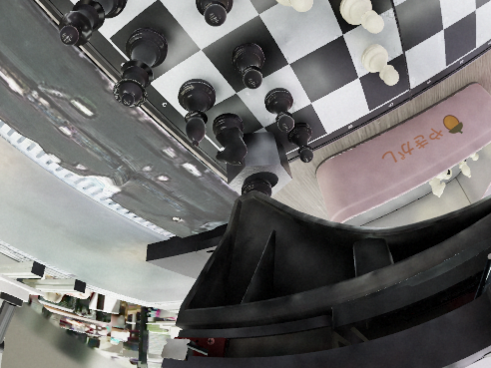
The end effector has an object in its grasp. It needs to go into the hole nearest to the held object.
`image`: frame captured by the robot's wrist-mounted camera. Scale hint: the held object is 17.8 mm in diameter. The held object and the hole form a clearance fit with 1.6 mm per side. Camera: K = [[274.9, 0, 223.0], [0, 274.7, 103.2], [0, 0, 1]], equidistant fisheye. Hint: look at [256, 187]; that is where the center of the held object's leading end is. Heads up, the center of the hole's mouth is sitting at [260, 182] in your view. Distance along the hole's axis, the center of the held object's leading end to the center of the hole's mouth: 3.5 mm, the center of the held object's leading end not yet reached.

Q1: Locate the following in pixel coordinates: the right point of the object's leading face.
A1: [270, 185]
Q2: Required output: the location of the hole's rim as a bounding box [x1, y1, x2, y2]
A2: [243, 171, 278, 191]
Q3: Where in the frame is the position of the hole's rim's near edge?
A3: [259, 172]
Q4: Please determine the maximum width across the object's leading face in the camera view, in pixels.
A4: 30
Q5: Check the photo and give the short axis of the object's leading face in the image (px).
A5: 20
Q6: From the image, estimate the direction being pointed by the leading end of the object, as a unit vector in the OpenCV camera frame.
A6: [0.02, -0.49, 0.87]
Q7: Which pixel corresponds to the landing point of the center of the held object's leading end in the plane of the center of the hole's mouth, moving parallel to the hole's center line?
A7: [255, 182]
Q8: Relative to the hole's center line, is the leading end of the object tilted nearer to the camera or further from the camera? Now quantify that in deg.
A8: 11° further
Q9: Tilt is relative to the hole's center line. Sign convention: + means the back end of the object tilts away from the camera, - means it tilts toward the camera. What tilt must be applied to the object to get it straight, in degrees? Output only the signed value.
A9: +11
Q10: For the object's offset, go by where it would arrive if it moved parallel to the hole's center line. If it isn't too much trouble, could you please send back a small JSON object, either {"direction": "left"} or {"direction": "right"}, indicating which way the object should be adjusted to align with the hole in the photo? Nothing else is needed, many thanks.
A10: {"direction": "right"}
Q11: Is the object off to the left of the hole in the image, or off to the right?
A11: It's off to the left.
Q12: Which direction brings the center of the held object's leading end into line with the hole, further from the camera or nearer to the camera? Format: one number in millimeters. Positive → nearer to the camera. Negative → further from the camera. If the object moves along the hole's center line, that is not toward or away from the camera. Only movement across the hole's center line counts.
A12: -0.7
